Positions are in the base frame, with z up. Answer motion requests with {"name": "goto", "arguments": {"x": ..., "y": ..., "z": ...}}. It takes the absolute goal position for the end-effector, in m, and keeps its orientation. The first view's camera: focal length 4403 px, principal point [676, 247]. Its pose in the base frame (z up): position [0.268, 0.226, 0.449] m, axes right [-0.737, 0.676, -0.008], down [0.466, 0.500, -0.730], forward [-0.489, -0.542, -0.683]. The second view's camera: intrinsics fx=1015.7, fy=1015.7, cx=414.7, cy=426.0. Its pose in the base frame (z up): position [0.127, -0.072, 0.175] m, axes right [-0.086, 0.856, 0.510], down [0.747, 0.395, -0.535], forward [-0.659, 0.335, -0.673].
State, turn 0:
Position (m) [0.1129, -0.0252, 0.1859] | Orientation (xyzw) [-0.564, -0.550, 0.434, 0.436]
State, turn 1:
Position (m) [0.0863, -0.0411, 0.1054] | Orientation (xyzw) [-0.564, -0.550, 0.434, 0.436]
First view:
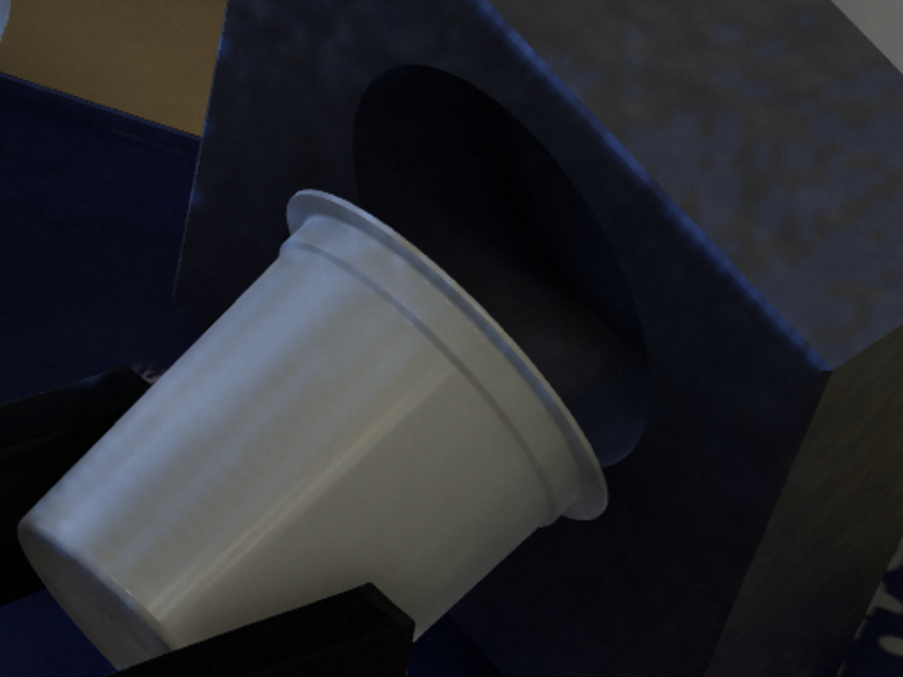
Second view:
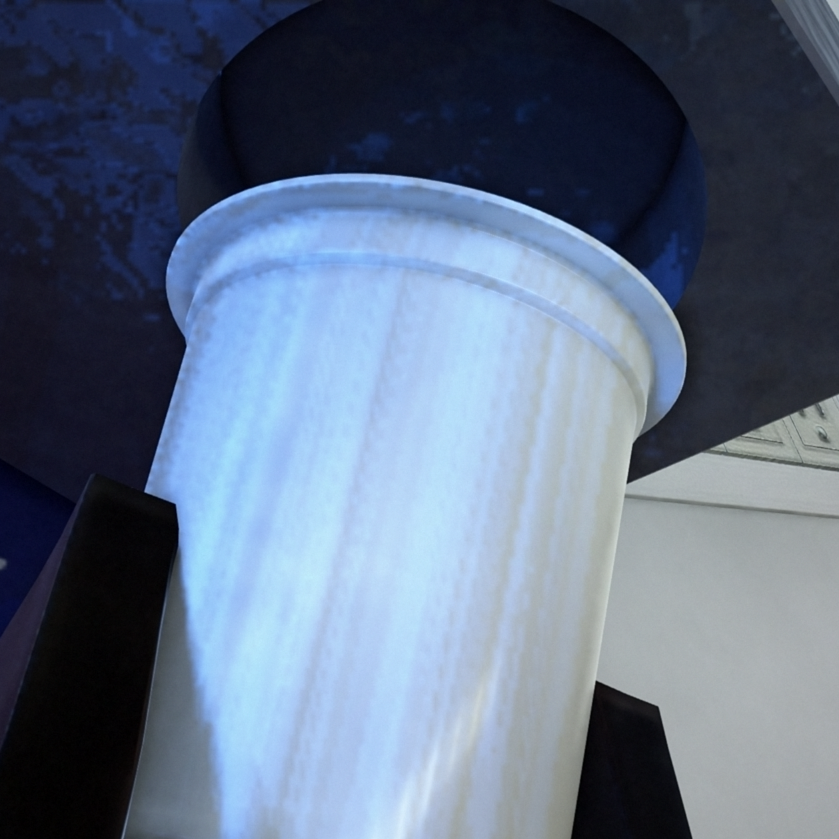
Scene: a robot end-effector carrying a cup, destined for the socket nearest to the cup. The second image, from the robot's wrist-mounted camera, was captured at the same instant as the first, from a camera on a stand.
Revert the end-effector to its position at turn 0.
{"name": "goto", "arguments": {"x": 0.1129, "y": -0.0252, "z": 0.1859}}

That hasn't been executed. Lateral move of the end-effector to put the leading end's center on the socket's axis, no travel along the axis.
{"name": "goto", "arguments": {"x": 0.0863, "y": -0.0433, "z": 0.1106}}
